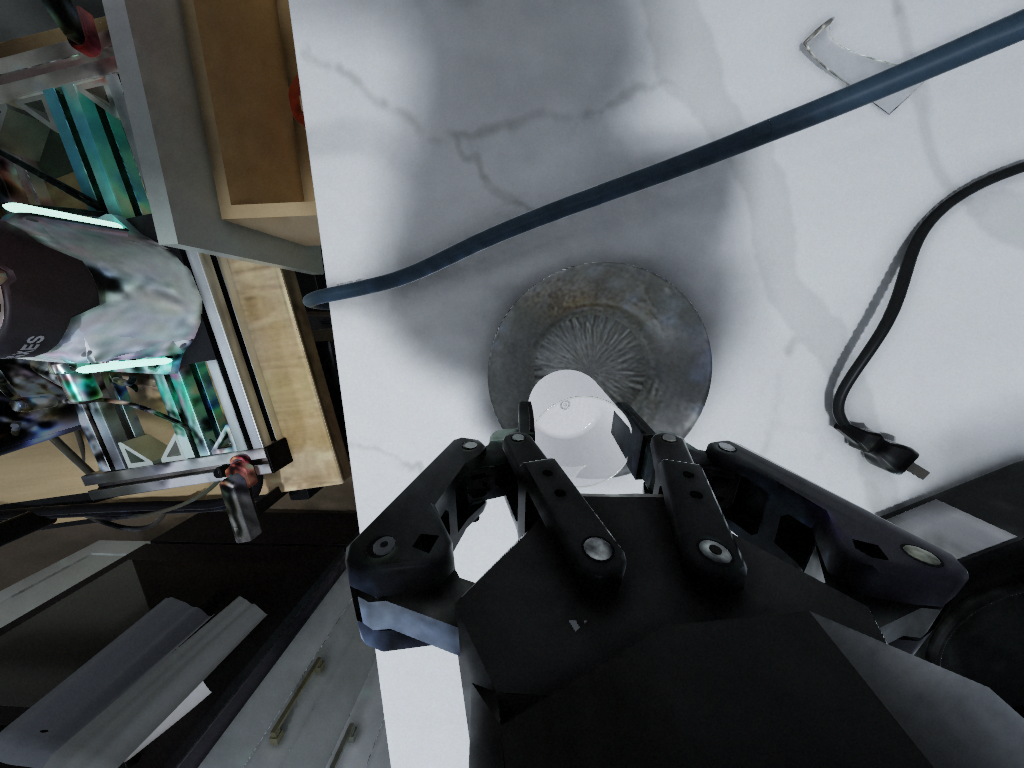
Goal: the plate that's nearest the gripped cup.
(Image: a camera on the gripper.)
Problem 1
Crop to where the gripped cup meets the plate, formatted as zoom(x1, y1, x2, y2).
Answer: zoom(340, 30, 850, 540)
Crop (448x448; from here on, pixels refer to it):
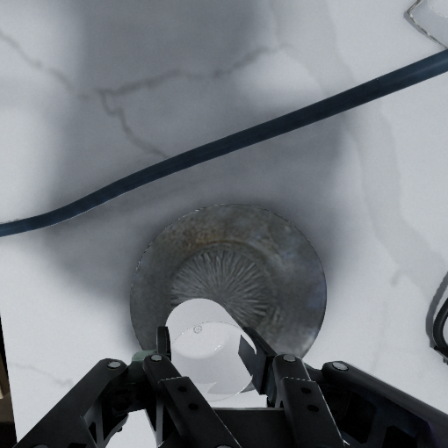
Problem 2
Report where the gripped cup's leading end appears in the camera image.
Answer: [197, 328]
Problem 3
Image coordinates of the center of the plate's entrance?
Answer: [225, 306]
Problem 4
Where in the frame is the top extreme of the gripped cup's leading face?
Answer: [199, 297]
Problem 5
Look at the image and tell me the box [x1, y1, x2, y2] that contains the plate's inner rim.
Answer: [131, 205, 324, 392]
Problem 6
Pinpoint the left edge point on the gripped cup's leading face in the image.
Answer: [165, 328]
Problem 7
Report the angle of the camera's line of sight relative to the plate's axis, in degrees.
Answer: 16°
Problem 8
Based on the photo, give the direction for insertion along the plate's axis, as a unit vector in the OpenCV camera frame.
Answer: [0.07, -0.21, 0.98]
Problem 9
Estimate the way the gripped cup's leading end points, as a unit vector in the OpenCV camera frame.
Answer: [0.01, -0.31, 0.95]
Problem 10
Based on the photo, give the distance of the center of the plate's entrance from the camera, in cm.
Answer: 19.5 cm
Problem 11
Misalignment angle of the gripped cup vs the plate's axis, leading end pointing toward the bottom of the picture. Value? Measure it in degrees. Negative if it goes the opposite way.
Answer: -6
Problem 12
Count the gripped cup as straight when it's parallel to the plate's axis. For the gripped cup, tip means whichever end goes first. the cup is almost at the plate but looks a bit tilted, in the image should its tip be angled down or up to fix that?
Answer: its tip should be angled down.
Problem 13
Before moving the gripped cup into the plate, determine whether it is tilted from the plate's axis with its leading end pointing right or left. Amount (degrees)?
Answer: Left, 3°
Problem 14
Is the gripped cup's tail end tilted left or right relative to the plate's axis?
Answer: Right
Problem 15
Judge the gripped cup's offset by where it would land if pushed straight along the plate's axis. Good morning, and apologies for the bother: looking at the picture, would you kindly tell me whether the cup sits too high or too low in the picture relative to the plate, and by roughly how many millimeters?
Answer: Too low, by 15.1 mm
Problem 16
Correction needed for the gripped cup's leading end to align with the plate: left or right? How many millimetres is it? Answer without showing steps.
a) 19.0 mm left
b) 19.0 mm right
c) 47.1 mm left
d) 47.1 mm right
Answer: b
